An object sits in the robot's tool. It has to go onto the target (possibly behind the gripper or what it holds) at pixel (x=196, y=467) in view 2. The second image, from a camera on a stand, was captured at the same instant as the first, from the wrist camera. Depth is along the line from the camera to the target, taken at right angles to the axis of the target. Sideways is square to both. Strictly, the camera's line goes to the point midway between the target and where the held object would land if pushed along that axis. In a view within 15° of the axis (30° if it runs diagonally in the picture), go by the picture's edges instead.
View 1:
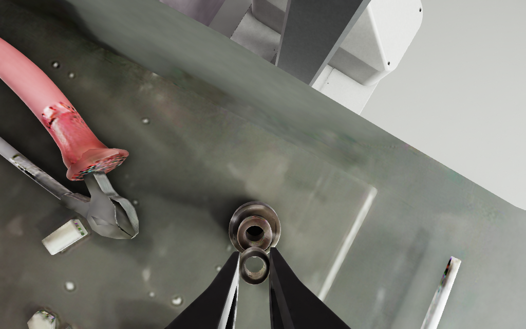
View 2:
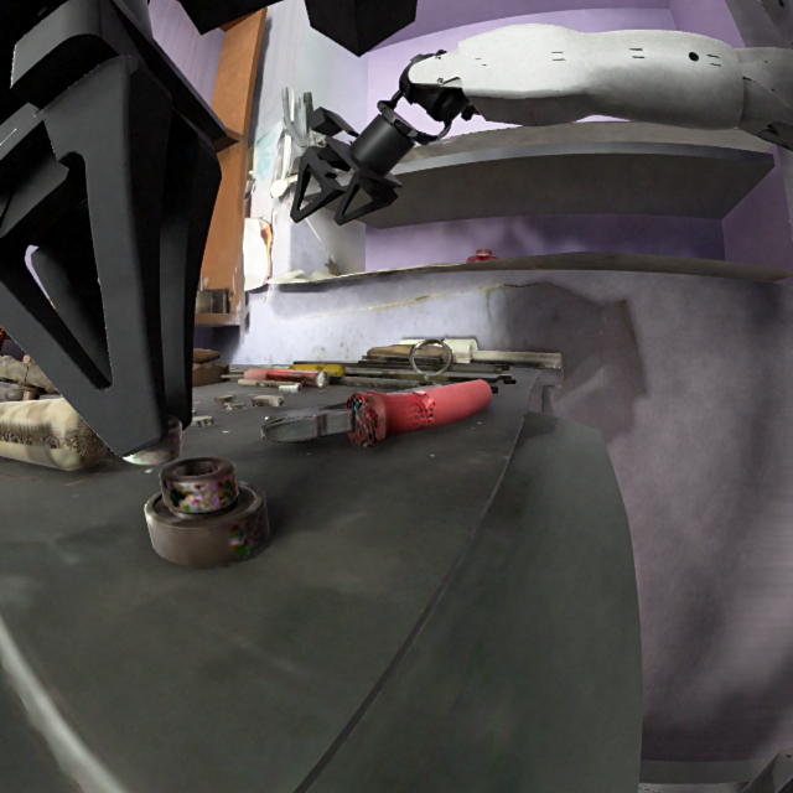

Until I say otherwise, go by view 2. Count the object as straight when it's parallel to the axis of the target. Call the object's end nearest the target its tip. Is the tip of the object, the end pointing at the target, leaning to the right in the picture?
No
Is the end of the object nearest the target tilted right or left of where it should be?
left
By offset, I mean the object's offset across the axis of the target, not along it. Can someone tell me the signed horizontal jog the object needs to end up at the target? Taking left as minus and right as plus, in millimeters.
+11.2 mm
